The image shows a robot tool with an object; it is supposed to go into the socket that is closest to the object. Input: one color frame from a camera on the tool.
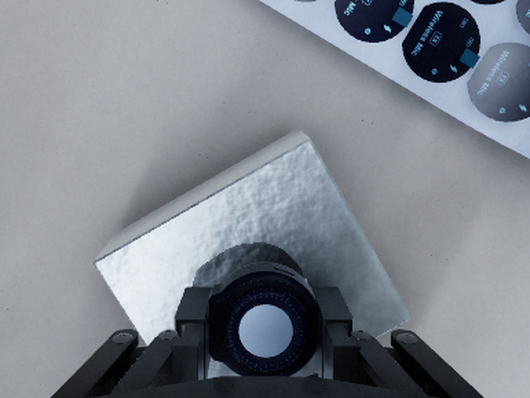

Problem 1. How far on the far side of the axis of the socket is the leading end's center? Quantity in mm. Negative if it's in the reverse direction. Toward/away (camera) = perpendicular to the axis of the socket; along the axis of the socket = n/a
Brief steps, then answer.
Leading end at (261, 313), socket at (249, 297)
Gap along the axis ≈ 3.8 mm
Pushed straight in, it lands at (260, 307)
Its miss has a component of 11.3 px further from the camera
Scale that way ≈ 3.38 px/mm
Offset = 11.3 / 3.38 = 3.3 mm
Final answer: 3.3

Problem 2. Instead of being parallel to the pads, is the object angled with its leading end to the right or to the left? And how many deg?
0°

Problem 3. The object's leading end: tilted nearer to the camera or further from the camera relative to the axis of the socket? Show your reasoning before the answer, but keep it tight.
If it were straight, the object would be seen about 24° from end-on
It's seen about 21° from end-on
Its back end leans 24 - 21 = 3° nearer to the camera, so its leading end points further from the camera
Final answer: further

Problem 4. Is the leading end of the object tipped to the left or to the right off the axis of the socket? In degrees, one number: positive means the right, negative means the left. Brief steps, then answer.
Leading end at (261, 313)
10 mm back along its center line: (262, 327)
If it were straight, that would be at (263, 330)
The difference has a component of 0.7 px to the left
At about 3.87 px/mm, that's 0.7 / 3.87 = 0.2 mm
Its back end leans asin(0.2 / 10) = 1° that way, so its leading end points to the right
Final answer: 1
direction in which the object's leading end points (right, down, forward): [0.00, -0.06, 1.00]
